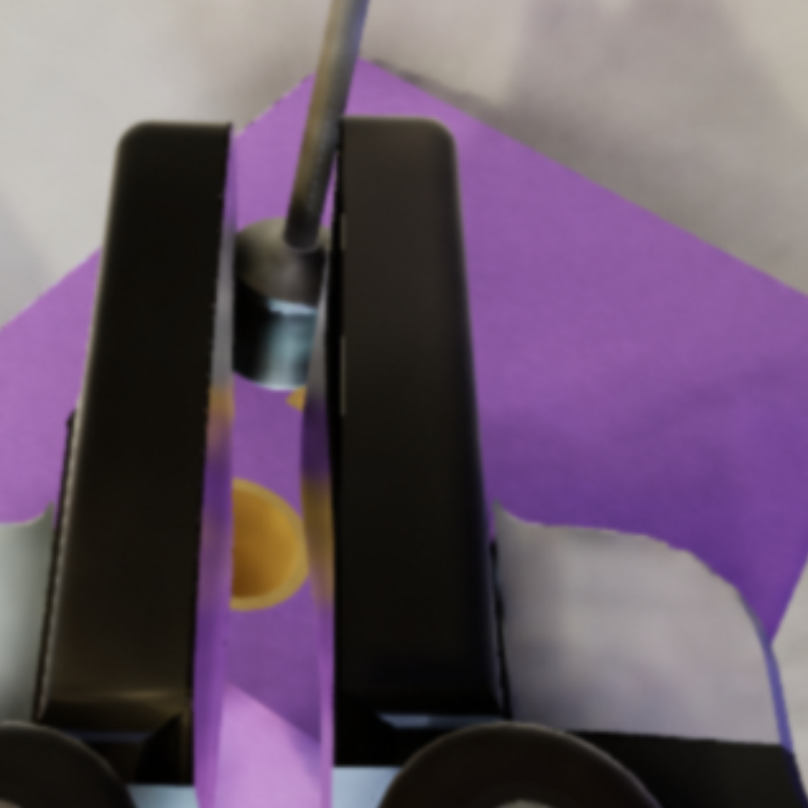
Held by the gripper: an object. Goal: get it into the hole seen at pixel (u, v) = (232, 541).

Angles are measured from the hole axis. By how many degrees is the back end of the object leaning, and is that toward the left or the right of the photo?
4°, toward the left.
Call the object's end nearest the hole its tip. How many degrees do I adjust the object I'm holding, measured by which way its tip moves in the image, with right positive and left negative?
-4°
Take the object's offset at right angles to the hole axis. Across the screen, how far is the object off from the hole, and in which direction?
1.2 mm to the left
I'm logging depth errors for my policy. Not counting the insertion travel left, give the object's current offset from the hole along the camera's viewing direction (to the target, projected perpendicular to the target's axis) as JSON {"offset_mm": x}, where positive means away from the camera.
{"offset_mm": -7.7}
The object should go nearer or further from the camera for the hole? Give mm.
Further, 7.7 mm.
